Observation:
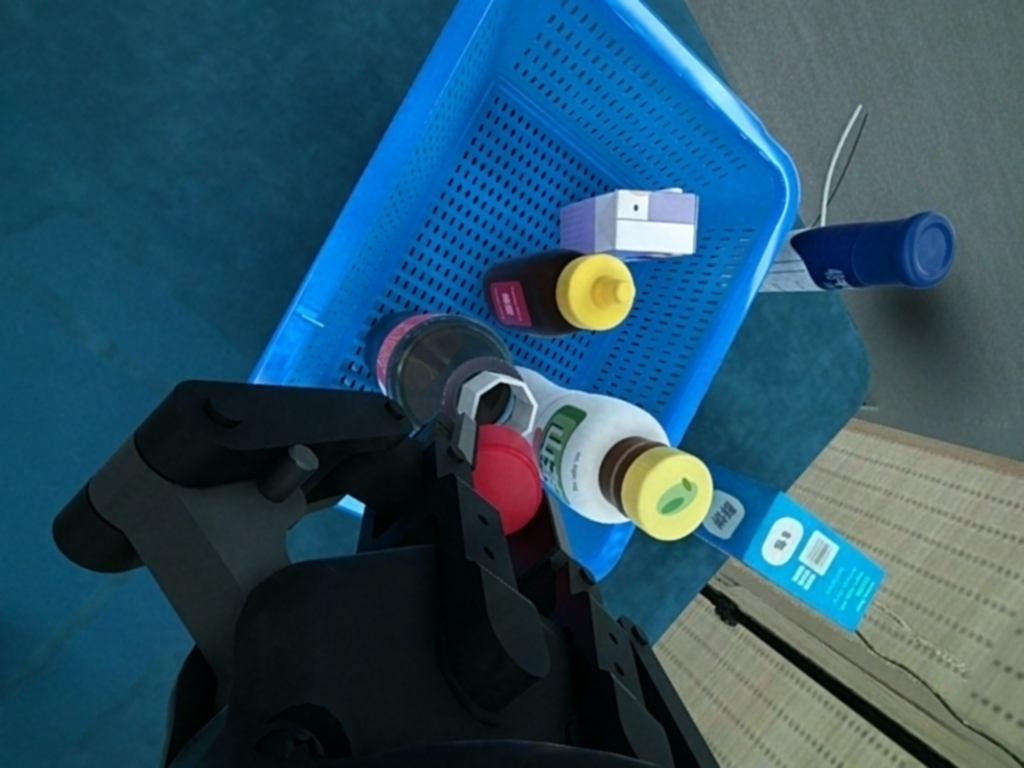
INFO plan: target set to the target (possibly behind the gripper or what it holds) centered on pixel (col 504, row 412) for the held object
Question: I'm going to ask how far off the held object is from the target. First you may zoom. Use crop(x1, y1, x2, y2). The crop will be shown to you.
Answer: crop(320, 330, 600, 610)
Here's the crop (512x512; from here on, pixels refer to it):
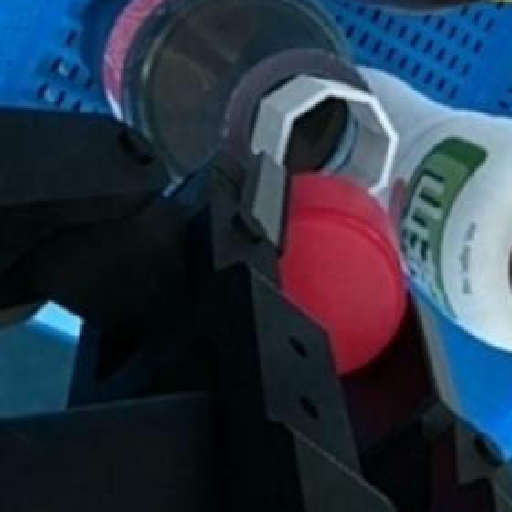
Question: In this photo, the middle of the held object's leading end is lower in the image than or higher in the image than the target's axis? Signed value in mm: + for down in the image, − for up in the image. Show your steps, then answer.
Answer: Leading end at x=314, y=251, target at x=337, y=151
Gap along the axis ≈ 5.8 mm
Pushed straight on, it lands at x=304, y=242
Its miss has a component of 87.7 px down in the image
Scale that way ≈ 5.15 px/mm
Offset = 87.7 / 5.15 = 17.0 mm
So: 17.0
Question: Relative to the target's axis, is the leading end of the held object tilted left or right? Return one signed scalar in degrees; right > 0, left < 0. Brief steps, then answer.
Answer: Leading end at x=314, y=251
20 mm back along its center line: x=315, y=298
If it were straight, that would be at x=351, y=287
The difference has a component of 34.3 px left
At about 5.84 px/mm, that's 34.3 / 5.84 = 5.9 mm
Its rear end leans asin(5.9 / 20) = 17° that way, so its leading end points right
So: 17
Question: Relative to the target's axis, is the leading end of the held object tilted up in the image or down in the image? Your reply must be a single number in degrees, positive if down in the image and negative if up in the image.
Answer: -4
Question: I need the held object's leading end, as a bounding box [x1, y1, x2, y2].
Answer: [232, 173, 395, 326]
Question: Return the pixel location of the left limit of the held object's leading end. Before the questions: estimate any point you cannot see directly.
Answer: x=231, y=250
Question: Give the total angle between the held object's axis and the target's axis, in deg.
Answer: 18°
